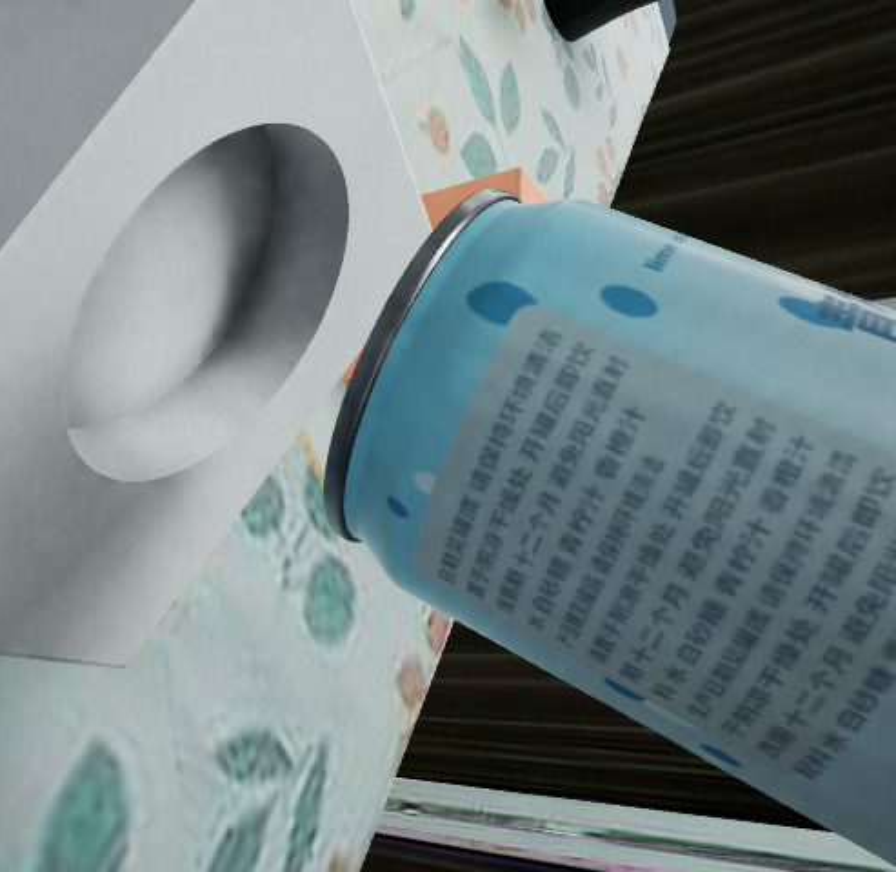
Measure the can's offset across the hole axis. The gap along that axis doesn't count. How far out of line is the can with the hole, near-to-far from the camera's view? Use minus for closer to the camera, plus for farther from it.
-2.7 mm
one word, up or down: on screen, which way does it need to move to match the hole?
down
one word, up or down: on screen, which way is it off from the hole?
up
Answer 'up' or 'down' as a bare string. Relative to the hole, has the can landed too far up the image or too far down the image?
up
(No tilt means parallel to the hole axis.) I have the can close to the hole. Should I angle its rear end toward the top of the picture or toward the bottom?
Bottom
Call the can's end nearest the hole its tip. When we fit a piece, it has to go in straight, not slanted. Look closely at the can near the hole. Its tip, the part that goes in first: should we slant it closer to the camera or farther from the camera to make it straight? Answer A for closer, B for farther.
B
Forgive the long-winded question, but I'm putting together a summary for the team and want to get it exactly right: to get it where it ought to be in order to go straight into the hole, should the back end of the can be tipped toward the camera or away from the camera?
Toward
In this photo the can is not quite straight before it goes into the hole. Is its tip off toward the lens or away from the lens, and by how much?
Toward the lens, 3°
